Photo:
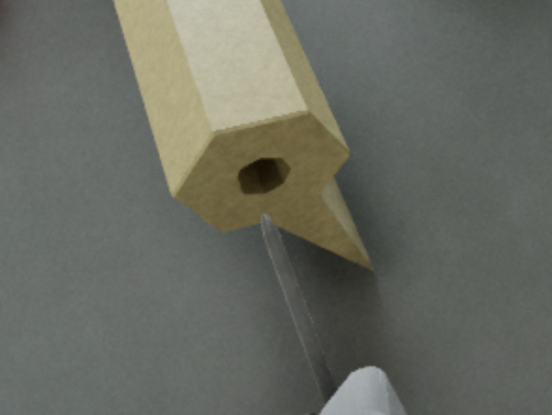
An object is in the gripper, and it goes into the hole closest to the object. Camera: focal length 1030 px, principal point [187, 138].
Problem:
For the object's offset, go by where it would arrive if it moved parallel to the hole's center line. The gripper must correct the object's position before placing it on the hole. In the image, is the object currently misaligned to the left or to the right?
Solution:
To the left
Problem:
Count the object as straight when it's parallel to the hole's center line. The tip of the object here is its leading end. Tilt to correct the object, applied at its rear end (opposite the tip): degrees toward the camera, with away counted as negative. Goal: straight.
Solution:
14.5°
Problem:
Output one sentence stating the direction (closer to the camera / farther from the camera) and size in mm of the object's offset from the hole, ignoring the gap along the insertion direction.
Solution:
The object is 4.9 mm closer to the camera.
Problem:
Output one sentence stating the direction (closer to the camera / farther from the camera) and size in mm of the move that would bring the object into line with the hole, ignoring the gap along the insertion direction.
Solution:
Move it 4.9 mm farther from the camera.
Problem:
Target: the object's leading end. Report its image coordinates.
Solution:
[264, 214]
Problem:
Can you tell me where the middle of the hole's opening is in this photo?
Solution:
[262, 176]
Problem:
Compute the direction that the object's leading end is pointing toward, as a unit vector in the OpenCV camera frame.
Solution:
[-0.29, -0.86, 0.43]
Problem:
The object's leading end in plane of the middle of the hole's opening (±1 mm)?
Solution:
No
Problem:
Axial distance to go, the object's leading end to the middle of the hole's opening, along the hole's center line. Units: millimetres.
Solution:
9.6 mm
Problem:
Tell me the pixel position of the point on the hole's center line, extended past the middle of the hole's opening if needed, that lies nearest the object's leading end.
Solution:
[282, 229]
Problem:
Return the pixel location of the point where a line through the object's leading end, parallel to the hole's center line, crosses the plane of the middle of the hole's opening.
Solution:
[244, 160]
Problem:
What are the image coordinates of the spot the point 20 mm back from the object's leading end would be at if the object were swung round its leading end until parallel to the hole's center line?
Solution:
[311, 344]
